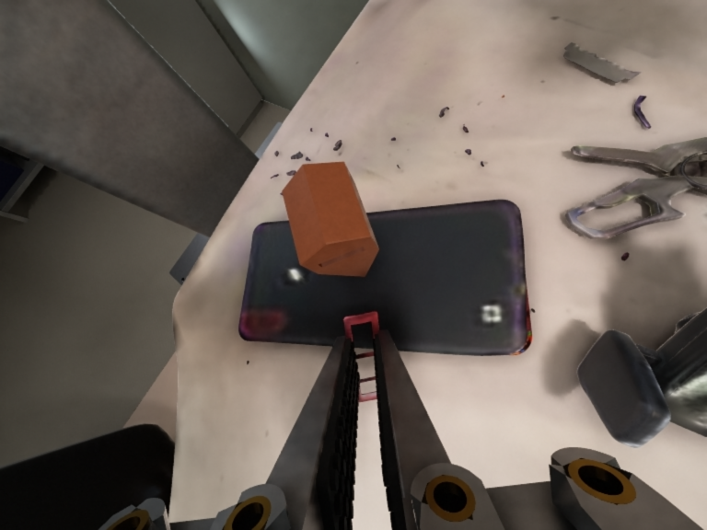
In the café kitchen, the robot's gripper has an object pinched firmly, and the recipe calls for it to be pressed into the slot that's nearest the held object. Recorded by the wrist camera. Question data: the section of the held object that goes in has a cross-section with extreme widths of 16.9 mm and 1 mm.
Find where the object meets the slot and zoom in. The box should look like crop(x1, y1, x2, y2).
crop(240, 190, 490, 440)
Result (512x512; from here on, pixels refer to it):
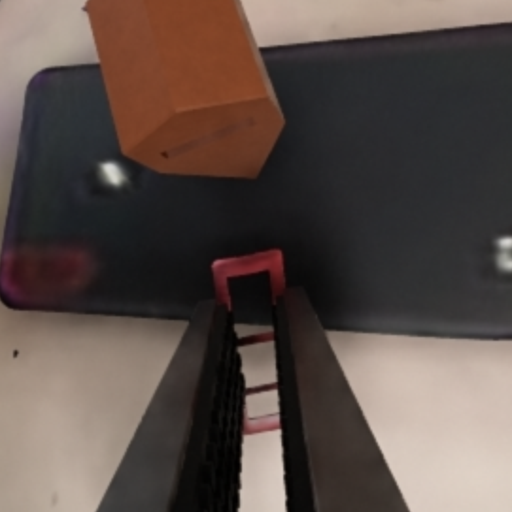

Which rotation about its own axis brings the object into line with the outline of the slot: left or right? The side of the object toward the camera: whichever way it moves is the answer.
left

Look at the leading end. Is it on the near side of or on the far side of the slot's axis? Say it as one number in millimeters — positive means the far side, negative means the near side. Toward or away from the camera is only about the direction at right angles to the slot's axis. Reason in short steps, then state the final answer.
Leading end at (245, 254), slot at (208, 138)
Gap along the axis ≈ 22.9 mm
Pushed straight in, it lands at (217, 164)
Its miss has a component of 27.0 px to the far side
Scale that way ≈ 1.46 px/mm
Offset = 27.0 / 1.46 = 18.5 mm
Answer: 18.5

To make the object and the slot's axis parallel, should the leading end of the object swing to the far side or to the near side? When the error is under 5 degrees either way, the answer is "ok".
far side

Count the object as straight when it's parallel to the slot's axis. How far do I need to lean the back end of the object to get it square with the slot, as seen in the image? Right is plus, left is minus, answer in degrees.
7°
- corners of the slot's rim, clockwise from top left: (159, 153), (251, 116), (257, 123), (168, 159)
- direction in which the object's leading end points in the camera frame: [-0.18, -0.98, 0.09]
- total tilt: 15 degrees
